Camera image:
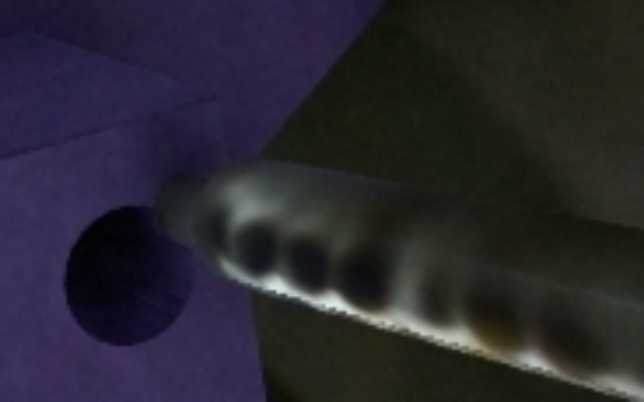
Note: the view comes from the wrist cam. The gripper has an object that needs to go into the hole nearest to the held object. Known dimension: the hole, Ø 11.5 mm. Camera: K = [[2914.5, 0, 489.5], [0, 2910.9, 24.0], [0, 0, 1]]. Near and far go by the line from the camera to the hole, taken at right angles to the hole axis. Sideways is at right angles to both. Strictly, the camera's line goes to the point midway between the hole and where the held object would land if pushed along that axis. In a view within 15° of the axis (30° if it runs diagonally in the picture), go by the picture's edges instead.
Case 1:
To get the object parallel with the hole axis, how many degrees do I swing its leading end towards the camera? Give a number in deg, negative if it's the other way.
7
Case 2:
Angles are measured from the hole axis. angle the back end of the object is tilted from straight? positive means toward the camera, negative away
+7°
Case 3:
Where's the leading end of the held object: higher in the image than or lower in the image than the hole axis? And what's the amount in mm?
7 mm higher
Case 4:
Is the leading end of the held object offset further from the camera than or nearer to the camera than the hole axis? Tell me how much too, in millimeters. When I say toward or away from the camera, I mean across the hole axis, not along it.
1 mm further
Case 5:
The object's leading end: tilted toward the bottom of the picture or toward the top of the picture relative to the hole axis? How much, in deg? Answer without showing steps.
3° down
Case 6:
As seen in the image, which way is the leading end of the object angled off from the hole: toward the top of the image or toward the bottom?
bottom
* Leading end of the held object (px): (188, 206)
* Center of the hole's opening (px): (130, 275)
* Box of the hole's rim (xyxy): [63, 204, 195, 346]
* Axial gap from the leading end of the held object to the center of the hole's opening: 2 mm
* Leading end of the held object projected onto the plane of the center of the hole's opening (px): (179, 202)
